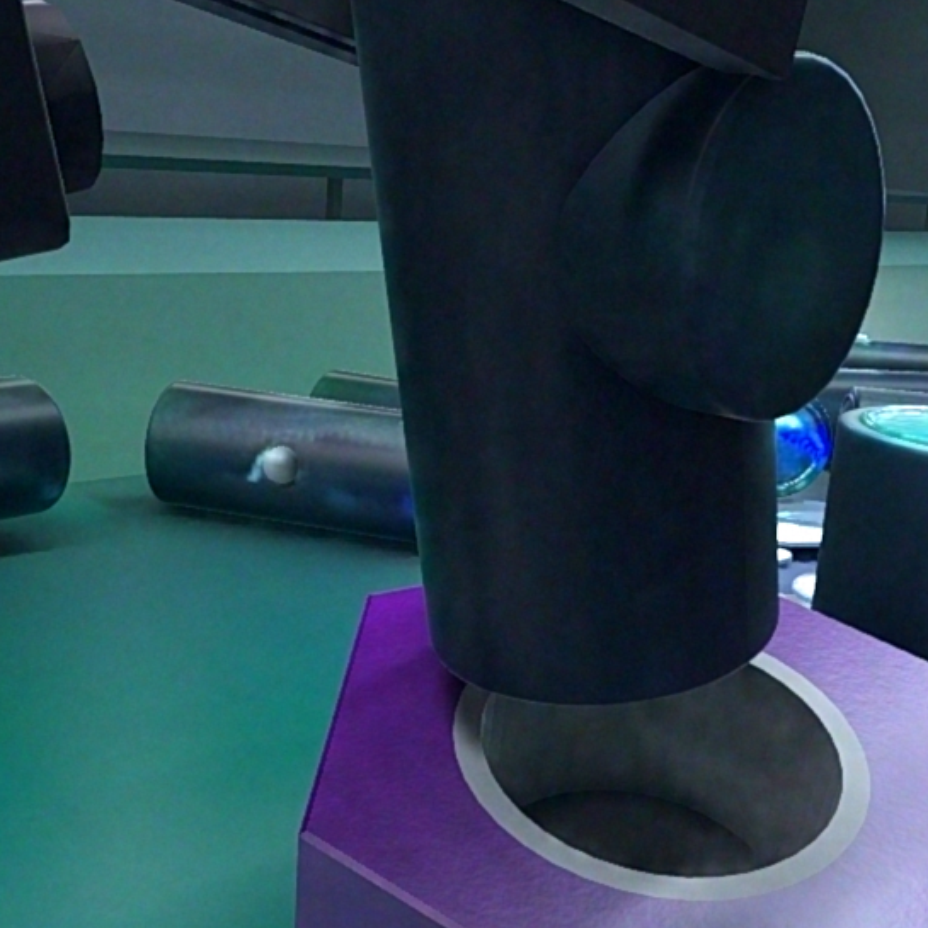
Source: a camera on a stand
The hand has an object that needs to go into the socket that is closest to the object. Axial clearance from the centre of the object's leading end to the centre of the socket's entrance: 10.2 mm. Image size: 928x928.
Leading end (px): (603, 626)
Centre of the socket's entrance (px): (661, 743)
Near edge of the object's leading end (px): (576, 715)
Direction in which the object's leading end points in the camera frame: [0.08, 0.91, 0.41]
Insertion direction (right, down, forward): [-0.11, 0.83, 0.55]
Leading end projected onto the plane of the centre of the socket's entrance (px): (593, 685)
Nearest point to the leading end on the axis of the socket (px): (674, 684)
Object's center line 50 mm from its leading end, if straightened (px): (662, 287)

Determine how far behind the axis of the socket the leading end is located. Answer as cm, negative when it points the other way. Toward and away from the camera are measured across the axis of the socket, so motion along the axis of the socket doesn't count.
+0.9

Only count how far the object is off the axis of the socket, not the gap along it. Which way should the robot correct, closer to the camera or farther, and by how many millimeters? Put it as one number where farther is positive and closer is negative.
-9 mm

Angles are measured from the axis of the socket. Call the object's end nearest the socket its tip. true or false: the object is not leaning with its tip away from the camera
true

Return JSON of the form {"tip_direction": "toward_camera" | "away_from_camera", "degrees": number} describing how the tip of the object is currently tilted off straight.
{"tip_direction": "toward_camera", "degrees": 8}

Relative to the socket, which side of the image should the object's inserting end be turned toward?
Left

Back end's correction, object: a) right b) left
a
